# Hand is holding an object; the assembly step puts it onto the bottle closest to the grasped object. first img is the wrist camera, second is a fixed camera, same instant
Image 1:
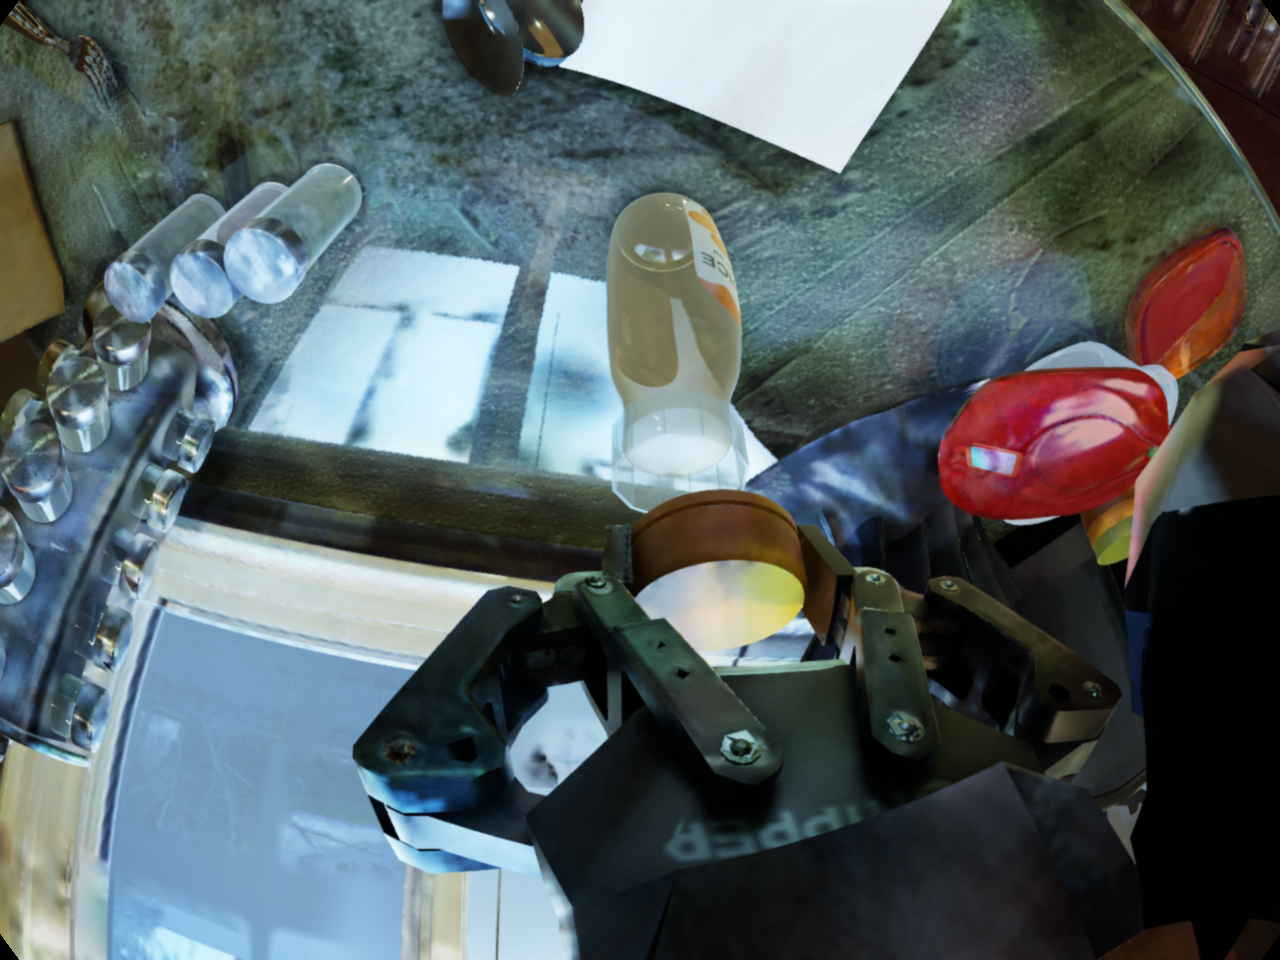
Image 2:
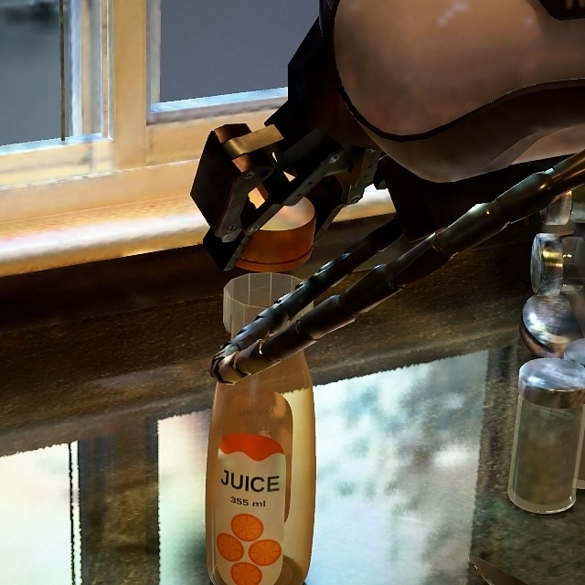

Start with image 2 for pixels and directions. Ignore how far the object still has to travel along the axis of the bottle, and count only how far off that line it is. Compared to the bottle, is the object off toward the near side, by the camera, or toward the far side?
Toward the near side, 7.0 mm.
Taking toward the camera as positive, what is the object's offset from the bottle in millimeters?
7.0 mm
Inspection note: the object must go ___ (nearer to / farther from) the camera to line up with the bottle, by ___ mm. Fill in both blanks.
Farther from, 7.0 mm
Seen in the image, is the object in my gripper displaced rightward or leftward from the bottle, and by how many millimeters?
Leftward, 4.7 mm
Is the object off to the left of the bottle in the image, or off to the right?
It's off to the left.
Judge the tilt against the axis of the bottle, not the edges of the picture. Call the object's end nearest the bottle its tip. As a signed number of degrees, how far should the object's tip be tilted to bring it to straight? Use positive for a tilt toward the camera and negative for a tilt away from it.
+6.9°
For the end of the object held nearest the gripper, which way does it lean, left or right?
right
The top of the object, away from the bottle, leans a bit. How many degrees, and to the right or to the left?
5.9° to the right
